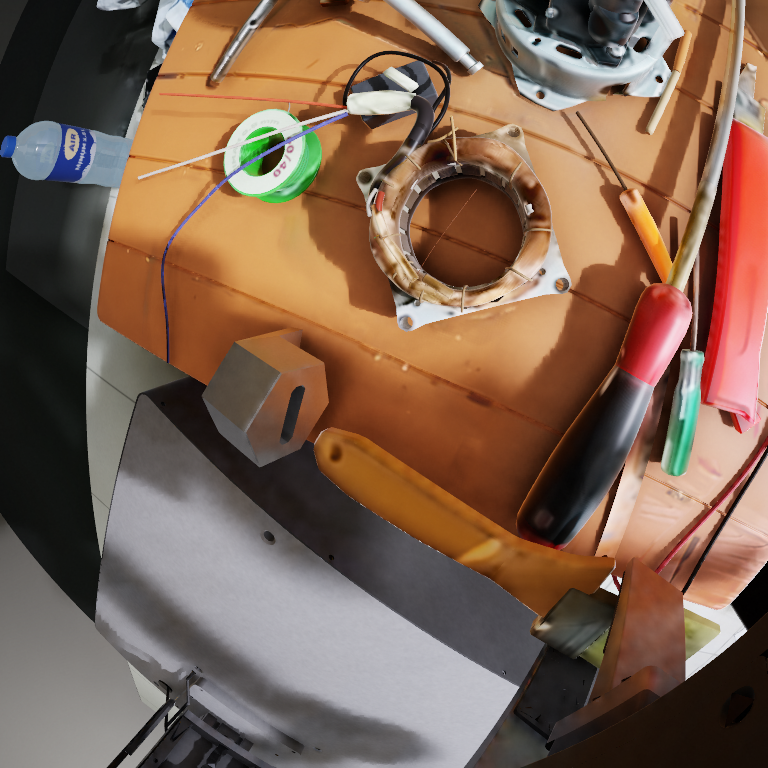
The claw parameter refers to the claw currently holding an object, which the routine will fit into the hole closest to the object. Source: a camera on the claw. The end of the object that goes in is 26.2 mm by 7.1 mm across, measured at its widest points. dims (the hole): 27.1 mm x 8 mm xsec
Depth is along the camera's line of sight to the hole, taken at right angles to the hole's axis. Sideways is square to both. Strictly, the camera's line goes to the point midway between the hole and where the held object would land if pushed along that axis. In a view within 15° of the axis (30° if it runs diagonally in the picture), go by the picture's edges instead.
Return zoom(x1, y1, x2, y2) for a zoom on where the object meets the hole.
zoom(210, 250, 560, 600)
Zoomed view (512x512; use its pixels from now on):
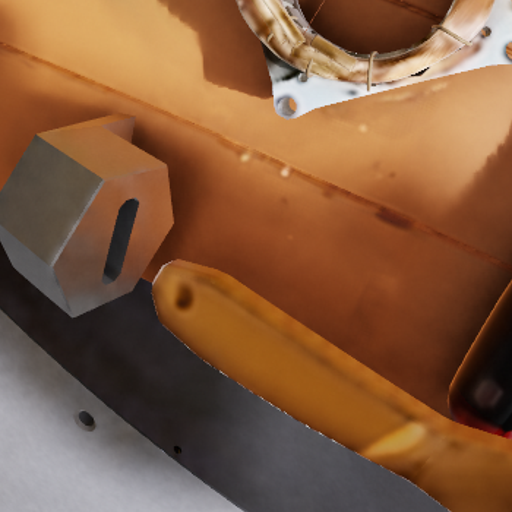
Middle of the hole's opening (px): [119, 242]
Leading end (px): [156, 277]
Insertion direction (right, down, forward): [-0.81, -0.46, 0.37]
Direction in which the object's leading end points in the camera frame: [-0.80, -0.47, 0.37]
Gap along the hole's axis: 8.7 mm
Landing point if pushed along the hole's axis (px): [134, 262]
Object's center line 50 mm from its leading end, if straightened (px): [306, 377]
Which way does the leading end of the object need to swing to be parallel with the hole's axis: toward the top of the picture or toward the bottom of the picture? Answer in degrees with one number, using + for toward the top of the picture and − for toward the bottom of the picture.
-0.5
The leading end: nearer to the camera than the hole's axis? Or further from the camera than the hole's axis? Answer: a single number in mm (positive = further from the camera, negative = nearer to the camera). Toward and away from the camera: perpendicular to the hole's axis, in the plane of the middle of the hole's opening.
+13.0
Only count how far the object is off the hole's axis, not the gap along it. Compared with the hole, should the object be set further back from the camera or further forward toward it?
Further forward
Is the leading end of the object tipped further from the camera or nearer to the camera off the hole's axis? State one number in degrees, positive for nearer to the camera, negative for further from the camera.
+0.5
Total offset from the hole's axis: 13.2 mm
